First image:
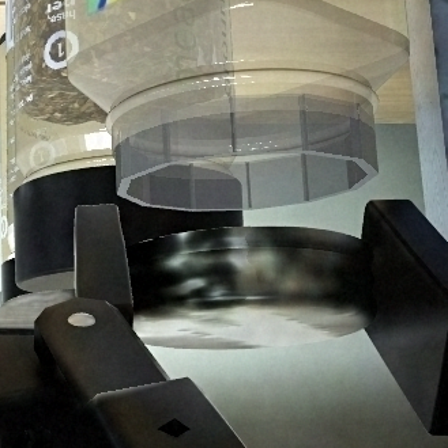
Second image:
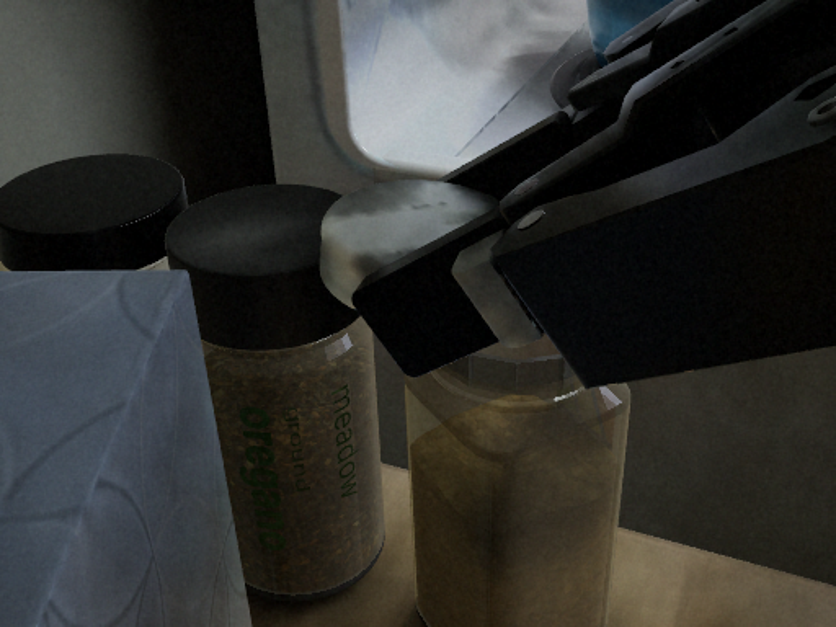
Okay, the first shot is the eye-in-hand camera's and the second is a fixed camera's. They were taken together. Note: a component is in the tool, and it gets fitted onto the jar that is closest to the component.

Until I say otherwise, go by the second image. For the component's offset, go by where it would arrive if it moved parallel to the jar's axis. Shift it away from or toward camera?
Toward
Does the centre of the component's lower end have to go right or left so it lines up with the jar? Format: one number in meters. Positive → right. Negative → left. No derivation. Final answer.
0.0206
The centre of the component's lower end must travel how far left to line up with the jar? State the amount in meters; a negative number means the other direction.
-0.0206
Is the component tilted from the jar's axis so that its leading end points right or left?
left
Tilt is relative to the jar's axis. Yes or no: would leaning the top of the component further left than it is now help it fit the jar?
yes
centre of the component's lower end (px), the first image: (235, 261)
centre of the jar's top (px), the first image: (242, 184)
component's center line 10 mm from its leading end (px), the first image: (239, 320)
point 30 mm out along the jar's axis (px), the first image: (255, 385)
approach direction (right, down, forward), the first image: [-0.02, -0.98, 0.20]
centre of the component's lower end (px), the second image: (421, 269)
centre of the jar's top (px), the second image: (517, 312)
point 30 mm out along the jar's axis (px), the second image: (521, 185)
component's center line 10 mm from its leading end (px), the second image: (424, 229)
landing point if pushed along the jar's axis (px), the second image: (422, 302)
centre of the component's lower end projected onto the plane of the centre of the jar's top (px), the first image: (233, 213)
